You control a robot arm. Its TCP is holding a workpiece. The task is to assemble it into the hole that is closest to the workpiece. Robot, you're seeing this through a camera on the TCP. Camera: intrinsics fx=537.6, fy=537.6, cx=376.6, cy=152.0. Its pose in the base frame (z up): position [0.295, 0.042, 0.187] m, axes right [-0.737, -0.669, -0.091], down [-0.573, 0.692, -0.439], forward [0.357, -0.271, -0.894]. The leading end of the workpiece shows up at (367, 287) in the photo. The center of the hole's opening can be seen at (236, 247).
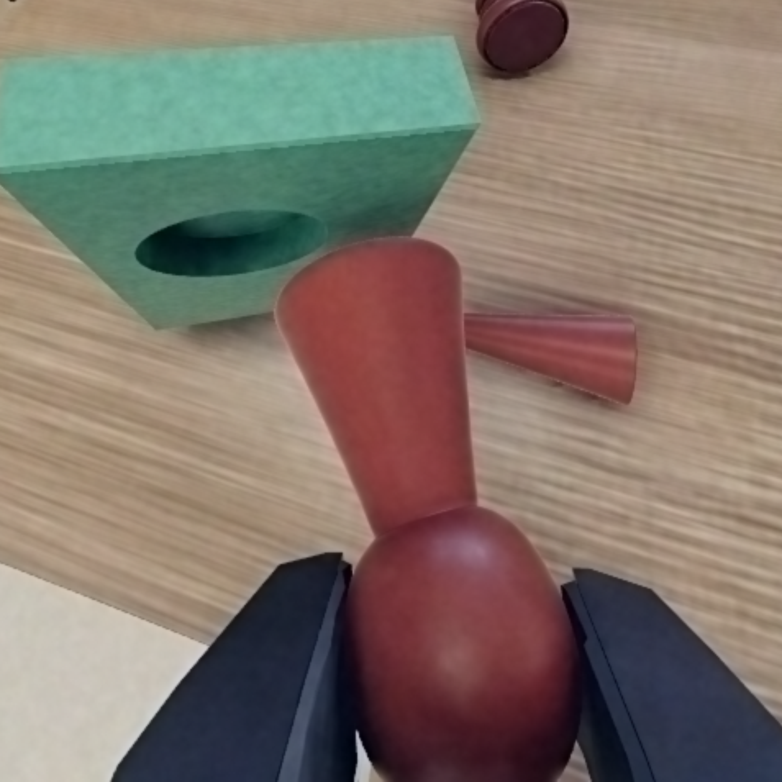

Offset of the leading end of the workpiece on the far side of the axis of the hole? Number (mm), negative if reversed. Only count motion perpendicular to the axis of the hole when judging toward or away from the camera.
-4
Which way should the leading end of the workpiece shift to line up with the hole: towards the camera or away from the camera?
Away
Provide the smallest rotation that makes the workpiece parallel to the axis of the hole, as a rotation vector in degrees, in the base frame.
[-9, -12, -5]
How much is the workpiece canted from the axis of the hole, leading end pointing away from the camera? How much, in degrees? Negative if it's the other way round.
16
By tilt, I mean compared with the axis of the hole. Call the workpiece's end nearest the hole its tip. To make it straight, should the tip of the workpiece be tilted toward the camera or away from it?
The tip should be tilted 16° toward the camera.
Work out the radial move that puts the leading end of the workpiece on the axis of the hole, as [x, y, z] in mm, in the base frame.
[15.7, 21.1, 1.2]
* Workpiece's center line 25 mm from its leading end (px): (400, 412)
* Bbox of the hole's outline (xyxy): [134, 210, 328, 276]
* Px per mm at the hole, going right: 4.8
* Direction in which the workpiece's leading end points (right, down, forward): [-0.24, -0.71, 0.66]
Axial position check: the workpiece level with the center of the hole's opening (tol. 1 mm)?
No
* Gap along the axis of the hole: 14 mm
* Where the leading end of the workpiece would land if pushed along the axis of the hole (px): (355, 223)
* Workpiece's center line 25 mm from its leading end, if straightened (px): (392, 420)
